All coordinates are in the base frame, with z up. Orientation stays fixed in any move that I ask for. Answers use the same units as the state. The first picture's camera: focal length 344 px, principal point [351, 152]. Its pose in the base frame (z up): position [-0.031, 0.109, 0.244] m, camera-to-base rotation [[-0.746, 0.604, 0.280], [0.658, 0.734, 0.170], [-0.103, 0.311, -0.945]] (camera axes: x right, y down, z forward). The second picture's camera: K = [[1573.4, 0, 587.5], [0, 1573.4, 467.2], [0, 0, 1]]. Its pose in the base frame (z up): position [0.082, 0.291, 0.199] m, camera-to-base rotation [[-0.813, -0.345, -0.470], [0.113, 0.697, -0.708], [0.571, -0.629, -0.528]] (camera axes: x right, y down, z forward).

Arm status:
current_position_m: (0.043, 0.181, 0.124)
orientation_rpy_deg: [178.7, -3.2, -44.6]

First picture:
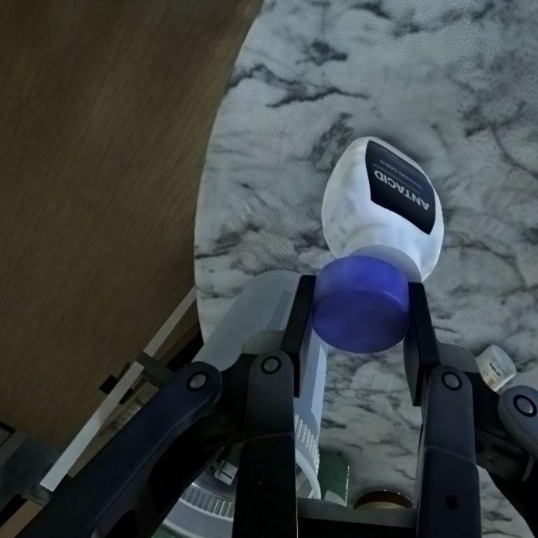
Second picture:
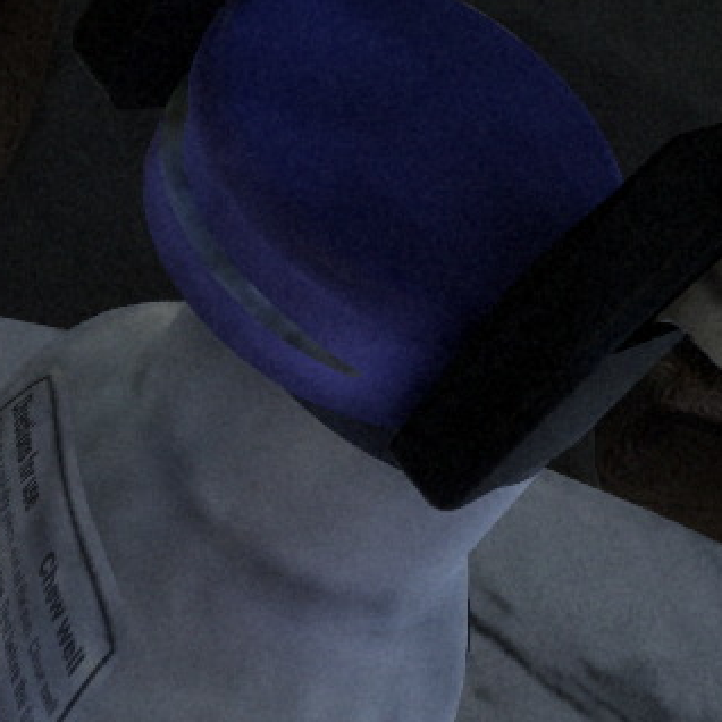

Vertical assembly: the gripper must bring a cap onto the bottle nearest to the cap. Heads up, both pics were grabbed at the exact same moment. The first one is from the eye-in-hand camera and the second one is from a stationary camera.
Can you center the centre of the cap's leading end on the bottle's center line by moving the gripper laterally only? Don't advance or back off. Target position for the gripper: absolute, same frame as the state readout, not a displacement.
(0.037, 0.185, 0.124)
